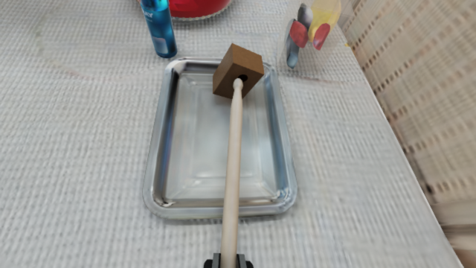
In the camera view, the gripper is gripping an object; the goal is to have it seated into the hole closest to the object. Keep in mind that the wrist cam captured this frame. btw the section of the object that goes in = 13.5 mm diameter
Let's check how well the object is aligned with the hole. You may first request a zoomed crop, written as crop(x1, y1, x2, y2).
crop(180, 20, 280, 120)
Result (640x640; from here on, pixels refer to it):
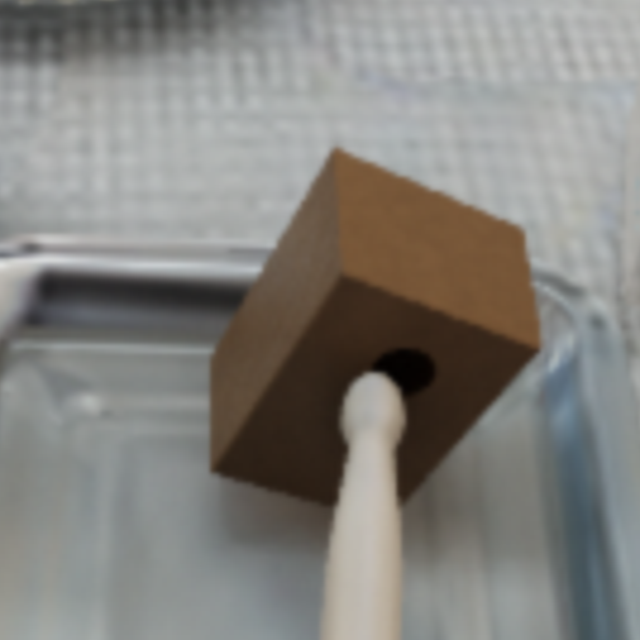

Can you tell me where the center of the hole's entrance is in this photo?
[403, 372]

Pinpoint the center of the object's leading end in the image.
[375, 379]

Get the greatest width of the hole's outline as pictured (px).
66 px

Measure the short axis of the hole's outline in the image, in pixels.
47 px

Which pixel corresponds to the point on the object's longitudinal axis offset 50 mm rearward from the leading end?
[364, 571]

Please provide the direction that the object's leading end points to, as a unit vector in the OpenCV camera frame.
[0.04, -0.90, 0.44]

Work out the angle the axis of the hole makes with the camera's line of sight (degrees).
47.1 deg

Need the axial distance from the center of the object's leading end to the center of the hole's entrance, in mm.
2 mm

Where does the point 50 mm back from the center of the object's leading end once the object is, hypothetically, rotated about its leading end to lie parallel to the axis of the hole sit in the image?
[390, 568]

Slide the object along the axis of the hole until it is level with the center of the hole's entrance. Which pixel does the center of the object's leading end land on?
[374, 373]

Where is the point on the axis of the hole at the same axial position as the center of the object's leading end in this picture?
[403, 378]

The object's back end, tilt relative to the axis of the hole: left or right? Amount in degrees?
Left, 5.9 deg

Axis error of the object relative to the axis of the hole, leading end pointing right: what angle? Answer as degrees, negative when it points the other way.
5.9

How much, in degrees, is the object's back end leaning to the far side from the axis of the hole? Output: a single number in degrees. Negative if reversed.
0.6

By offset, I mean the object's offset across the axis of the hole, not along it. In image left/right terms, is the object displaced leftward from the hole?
Yes

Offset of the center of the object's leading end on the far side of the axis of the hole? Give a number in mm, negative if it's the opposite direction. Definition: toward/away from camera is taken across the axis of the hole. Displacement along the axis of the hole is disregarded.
-1
